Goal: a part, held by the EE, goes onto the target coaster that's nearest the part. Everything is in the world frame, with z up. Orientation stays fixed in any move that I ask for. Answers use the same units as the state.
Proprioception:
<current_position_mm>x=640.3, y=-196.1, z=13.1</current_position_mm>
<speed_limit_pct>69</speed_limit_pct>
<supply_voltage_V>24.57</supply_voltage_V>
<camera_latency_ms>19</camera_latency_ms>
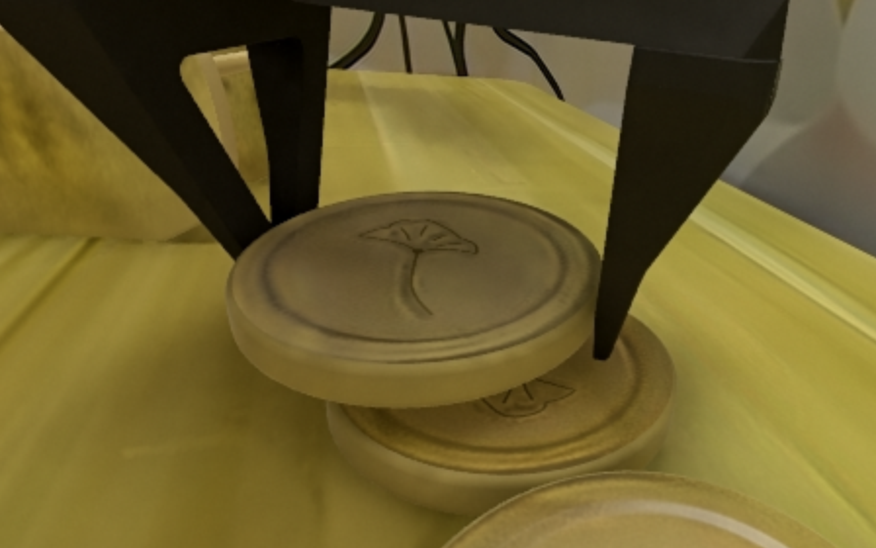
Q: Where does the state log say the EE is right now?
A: x=640.3, y=-196.1, z=13.1
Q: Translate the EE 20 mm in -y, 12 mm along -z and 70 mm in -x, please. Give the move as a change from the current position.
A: x=-70.0, y=-20.0, z=-12.0
